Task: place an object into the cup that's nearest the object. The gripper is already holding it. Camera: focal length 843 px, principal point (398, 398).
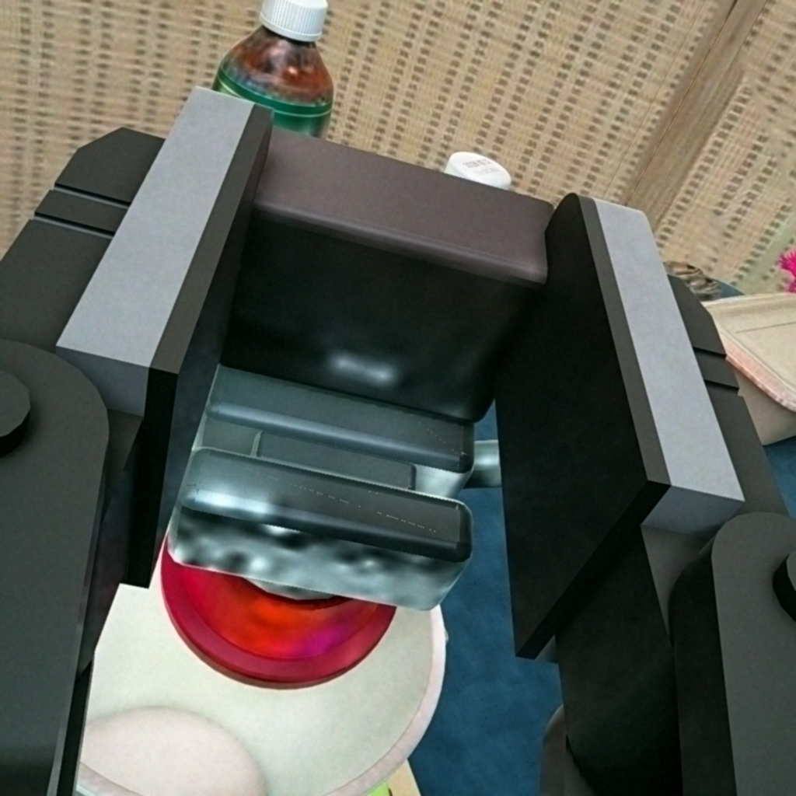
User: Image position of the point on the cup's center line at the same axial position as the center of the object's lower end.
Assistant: (242, 569)
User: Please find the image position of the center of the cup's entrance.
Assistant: (234, 596)
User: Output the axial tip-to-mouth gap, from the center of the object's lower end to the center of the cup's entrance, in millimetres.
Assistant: 7.0 mm
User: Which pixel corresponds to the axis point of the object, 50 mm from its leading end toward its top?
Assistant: (349, 382)
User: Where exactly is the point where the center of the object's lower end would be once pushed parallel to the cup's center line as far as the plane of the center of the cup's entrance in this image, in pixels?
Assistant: (270, 604)
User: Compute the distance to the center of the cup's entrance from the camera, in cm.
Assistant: 14.3 cm
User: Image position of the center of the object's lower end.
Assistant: (280, 578)
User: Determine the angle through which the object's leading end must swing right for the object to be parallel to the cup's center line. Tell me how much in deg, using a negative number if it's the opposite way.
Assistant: -1
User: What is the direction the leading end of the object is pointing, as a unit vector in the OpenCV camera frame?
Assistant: [-0.26, 0.61, 0.75]
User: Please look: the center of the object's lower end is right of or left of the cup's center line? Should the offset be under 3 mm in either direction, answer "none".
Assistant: right
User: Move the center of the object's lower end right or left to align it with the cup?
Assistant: left
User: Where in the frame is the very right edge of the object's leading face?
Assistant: (389, 613)
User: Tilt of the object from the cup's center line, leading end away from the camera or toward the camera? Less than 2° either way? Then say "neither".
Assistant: away
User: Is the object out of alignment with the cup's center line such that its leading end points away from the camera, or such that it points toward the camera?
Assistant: away
